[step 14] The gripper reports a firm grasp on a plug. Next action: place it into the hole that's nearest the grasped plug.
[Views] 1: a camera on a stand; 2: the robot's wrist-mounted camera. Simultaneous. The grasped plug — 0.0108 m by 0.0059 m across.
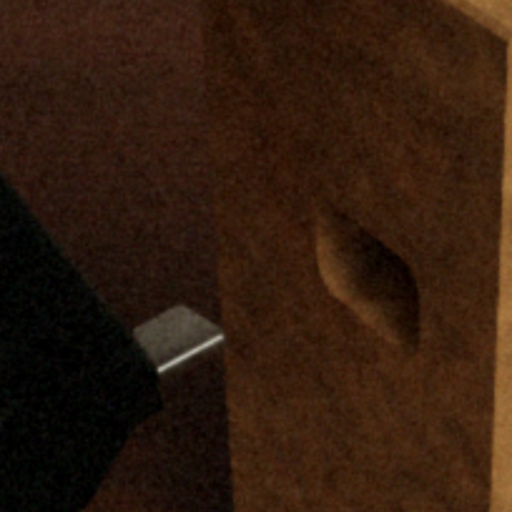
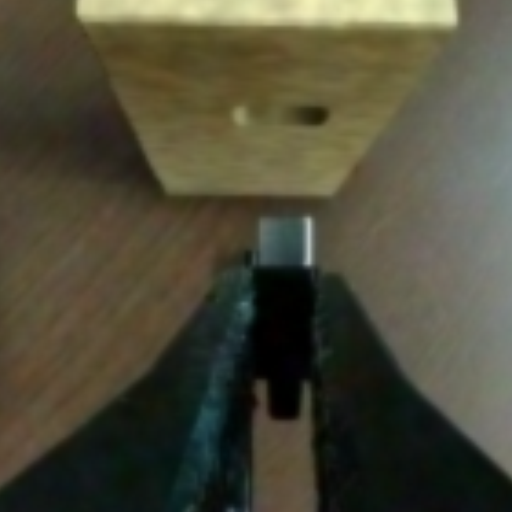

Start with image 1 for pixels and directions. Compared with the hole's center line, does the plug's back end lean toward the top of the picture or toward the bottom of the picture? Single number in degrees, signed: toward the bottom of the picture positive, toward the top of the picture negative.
4
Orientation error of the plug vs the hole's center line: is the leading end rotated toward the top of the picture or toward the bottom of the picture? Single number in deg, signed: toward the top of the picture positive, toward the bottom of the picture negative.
4
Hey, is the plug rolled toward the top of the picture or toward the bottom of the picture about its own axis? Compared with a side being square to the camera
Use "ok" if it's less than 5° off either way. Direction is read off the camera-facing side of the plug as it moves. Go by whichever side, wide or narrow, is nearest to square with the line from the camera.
down
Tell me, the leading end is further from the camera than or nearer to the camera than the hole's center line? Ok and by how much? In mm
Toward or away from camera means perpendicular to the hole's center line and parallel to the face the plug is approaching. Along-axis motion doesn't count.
nearer, 3 mm
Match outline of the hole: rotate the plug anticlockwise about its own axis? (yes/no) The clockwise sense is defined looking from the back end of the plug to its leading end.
no
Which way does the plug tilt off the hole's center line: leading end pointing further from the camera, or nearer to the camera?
nearer
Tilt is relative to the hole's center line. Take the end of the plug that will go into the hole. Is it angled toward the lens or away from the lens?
Toward the lens
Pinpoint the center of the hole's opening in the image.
(366, 277)
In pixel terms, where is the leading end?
(204, 325)
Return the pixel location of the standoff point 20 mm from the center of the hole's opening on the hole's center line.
(180, 364)
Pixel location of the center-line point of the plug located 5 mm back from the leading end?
(154, 352)
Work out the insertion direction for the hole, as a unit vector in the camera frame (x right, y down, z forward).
[0.72, -0.36, 0.59]
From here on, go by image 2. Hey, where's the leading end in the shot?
(285, 217)
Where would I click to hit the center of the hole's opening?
(281, 116)
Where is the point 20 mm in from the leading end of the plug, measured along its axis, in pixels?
(285, 346)
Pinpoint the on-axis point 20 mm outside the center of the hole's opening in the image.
(281, 236)
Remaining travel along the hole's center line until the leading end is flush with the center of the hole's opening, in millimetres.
18 mm
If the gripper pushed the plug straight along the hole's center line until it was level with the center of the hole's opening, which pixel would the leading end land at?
(285, 109)
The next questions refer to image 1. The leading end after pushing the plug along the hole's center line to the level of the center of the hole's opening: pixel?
(369, 250)
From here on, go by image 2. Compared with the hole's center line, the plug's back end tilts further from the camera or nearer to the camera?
further
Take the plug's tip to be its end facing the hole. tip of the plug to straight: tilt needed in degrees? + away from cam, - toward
+6°
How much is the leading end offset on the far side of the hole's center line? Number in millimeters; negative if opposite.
-3
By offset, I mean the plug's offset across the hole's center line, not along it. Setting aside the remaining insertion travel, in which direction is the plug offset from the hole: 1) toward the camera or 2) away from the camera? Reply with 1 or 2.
1
